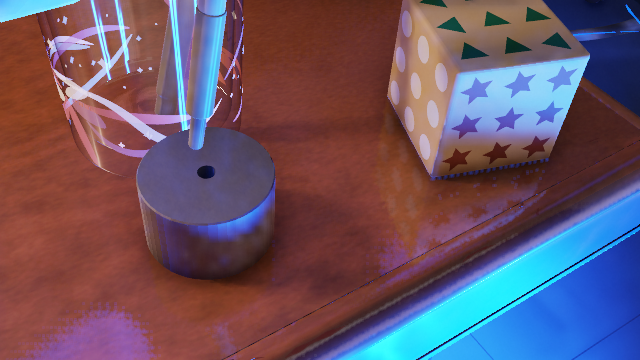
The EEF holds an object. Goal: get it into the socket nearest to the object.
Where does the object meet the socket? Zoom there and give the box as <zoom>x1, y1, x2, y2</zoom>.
<zoom>100, 80, 300, 280</zoom>
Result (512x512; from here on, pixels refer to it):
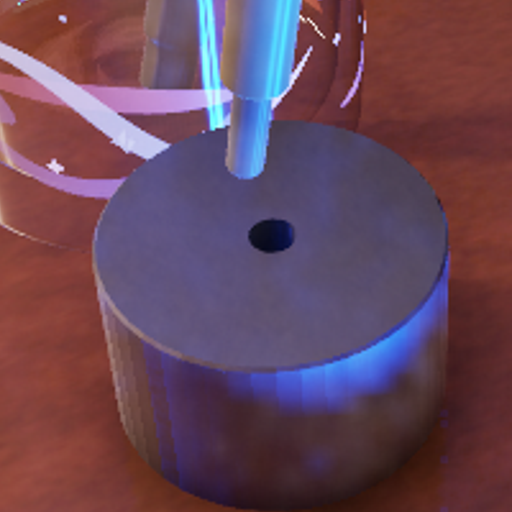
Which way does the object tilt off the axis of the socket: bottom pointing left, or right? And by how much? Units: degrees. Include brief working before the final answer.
Bottom at [244, 167]
20 mm back along its center line: [259, 43]
If it were straight, that would be at [234, 48]
The difference has a component of 25.4 px right
At about 8.26 px/mm, that's 25.4 / 8.26 = 3.1 mm
Its rear end leans asin(3.1 / 20) = 9° that way, so its bottom points left
=> left, 9°
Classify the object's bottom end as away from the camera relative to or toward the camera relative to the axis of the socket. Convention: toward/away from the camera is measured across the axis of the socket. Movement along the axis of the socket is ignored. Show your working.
Bottom at [244, 167], socket at [272, 235]
Gap along the axis ≈ 19.2 mm
Pushed straight in, it lands at [253, 269]
Its miss has a component of 32.0 px toward the camera
Scale that way ≈ 5.16 px/mm
Offset = 32.0 / 5.16 = 6.2 mm
=> toward
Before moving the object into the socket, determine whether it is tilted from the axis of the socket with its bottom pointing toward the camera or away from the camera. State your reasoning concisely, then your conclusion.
If it were straight, the object would be seen about 47° from end-on
It's seen about 50° from end-on
Its rear end leans 50 - 47 = 3° away from the camera, so its bottom points toward the camera
=> toward
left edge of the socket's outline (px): [248, 237]
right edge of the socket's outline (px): [296, 233]
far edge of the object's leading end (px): [243, 155]
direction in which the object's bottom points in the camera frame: [-0.20, 0.73, 0.65]
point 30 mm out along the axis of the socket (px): [259, 71]
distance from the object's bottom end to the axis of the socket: 6.9 mm
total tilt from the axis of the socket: 9°
